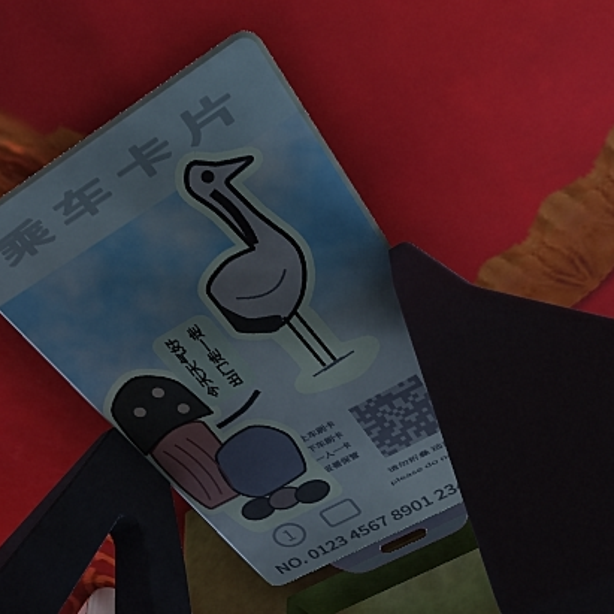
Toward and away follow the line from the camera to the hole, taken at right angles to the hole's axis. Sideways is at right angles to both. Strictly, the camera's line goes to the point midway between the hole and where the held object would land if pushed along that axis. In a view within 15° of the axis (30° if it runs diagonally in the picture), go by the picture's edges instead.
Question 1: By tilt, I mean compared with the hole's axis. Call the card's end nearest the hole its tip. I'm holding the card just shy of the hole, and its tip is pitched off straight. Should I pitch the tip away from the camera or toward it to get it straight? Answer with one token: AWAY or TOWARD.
AWAY
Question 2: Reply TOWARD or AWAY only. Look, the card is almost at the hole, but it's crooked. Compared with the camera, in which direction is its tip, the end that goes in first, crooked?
TOWARD
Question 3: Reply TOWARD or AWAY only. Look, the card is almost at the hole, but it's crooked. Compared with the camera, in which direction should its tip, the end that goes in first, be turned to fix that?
AWAY
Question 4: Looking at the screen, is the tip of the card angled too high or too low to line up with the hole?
Too low
